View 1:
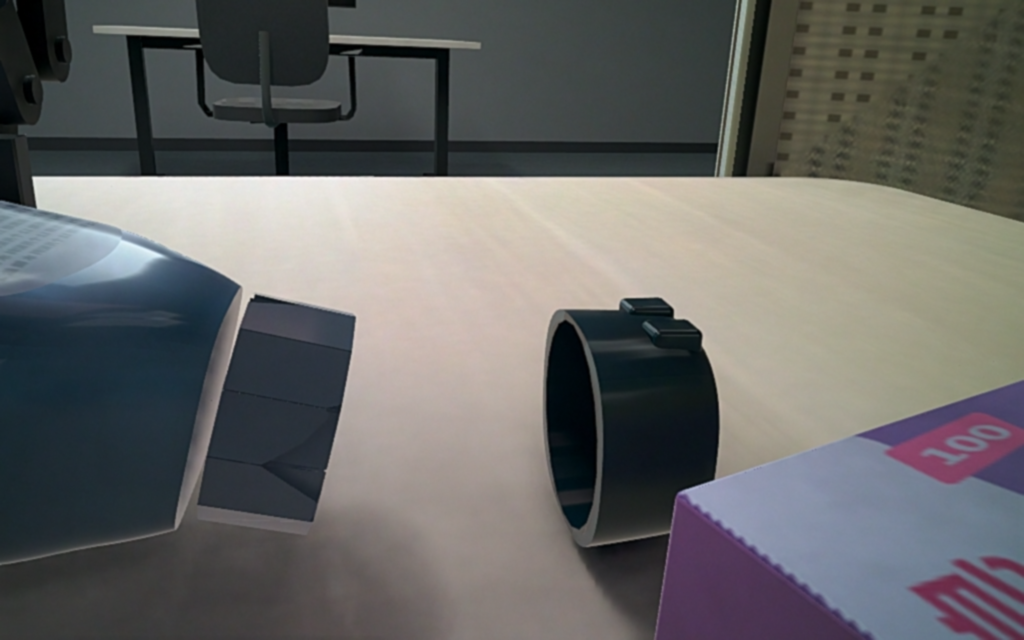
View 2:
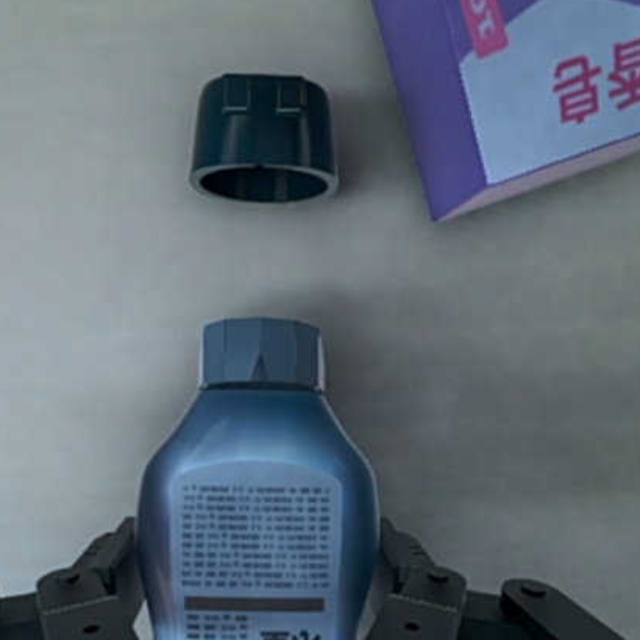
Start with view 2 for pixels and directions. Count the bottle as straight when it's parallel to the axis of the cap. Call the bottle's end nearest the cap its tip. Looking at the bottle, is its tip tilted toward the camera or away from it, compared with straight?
away
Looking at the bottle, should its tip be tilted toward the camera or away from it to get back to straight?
toward
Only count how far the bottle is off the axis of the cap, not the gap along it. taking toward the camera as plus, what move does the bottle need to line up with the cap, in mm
-2.6 mm
